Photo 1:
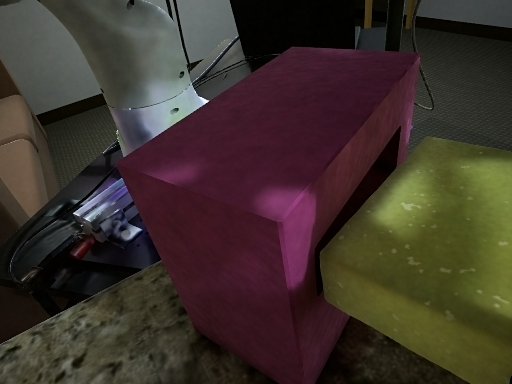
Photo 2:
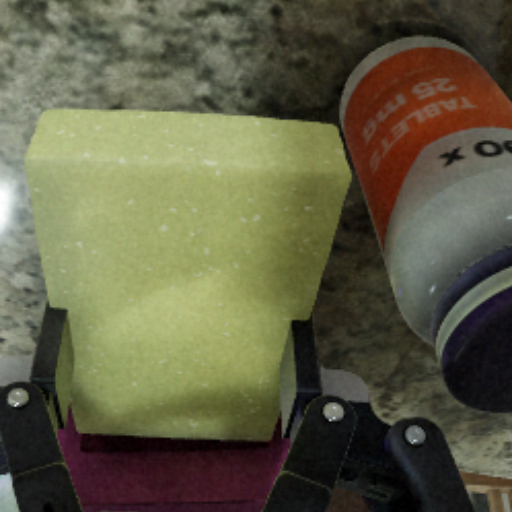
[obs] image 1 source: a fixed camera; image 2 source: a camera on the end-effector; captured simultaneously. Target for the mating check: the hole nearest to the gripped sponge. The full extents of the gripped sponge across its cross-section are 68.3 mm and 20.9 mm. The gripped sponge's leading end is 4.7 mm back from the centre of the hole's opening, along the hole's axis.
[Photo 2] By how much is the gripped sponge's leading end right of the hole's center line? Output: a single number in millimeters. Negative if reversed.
0
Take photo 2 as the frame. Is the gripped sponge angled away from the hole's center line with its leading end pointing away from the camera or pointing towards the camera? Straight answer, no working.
away
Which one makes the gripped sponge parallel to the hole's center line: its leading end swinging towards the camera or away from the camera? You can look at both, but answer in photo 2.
towards
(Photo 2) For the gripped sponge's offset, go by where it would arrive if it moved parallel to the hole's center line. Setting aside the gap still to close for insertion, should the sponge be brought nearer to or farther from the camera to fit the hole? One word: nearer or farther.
nearer
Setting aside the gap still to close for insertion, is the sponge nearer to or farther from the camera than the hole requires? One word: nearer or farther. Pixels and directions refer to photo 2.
farther
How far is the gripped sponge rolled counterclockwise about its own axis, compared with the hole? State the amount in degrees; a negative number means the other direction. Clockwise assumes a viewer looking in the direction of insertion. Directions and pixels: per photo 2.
0
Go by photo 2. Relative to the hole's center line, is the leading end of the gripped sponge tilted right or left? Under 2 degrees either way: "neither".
left
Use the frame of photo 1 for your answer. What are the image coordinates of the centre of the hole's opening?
(364, 200)
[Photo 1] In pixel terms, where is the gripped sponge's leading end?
(378, 208)
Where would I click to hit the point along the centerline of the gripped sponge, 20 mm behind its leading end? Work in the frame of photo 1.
(443, 230)
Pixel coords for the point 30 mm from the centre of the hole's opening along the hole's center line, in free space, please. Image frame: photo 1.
(467, 229)
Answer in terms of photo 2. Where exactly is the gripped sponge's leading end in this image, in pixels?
(174, 414)
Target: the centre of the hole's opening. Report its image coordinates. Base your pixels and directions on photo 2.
(176, 425)
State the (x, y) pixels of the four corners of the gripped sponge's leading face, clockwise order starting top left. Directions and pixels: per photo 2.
(83, 385), (268, 393), (271, 443), (76, 435)
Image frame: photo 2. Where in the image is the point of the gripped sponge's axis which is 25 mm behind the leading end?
(176, 374)
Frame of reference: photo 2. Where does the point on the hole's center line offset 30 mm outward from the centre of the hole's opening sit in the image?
(166, 374)
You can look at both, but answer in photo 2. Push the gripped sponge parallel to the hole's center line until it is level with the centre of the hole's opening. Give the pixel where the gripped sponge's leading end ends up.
(176, 421)
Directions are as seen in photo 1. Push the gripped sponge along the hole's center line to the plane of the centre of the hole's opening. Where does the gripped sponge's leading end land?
(364, 204)
